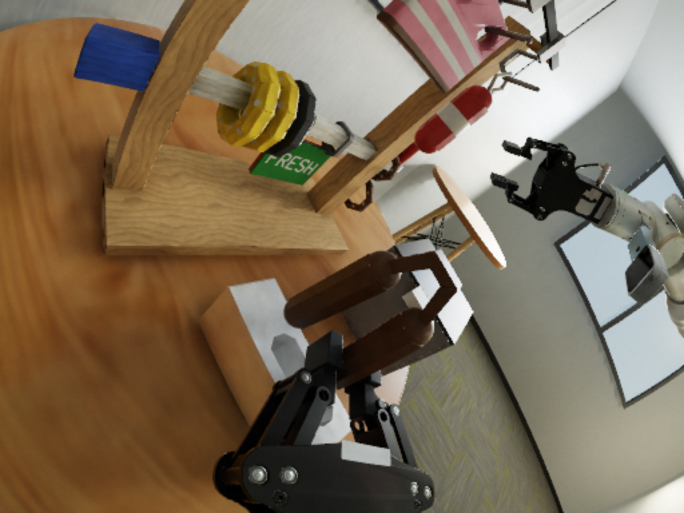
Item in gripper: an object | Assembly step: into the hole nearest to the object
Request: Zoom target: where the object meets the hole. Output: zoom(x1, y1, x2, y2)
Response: zoom(220, 203, 530, 513)
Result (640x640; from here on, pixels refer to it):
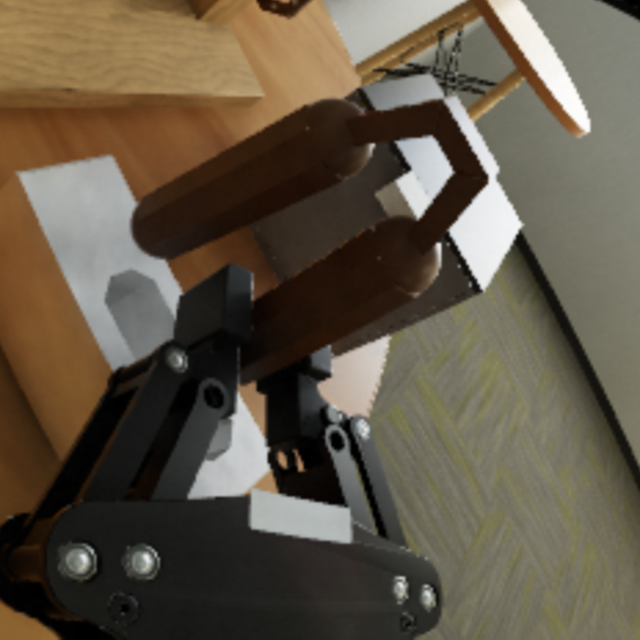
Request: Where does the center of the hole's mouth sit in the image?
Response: [170, 365]
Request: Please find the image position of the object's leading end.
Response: [176, 300]
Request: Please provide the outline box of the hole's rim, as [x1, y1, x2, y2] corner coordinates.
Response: [106, 268, 231, 462]
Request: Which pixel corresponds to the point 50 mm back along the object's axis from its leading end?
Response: [338, 213]
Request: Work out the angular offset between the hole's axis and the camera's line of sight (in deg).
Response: 40°
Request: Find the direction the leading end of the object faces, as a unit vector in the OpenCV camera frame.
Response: [-0.70, 0.51, 0.50]
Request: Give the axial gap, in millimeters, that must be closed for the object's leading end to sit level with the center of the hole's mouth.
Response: 6.8 mm
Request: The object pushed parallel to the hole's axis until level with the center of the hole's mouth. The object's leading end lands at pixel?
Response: [160, 309]
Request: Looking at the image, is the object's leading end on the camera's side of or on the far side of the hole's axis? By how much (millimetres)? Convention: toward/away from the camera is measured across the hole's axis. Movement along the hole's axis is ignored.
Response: far side, 5.4 mm
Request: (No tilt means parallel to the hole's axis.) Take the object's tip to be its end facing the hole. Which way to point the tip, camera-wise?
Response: Away from the camera.
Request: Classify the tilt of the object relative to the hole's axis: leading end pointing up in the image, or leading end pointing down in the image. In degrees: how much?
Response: up, 1°
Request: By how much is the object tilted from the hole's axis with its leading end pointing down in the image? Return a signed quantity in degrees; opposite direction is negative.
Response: -1
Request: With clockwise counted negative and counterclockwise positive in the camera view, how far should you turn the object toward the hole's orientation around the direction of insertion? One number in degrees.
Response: -2°
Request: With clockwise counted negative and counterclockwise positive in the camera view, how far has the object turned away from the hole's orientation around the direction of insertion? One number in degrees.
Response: +2°
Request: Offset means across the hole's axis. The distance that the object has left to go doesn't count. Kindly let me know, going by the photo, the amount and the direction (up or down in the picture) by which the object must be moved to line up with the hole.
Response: Down, 13.6 mm
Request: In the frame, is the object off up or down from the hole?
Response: up
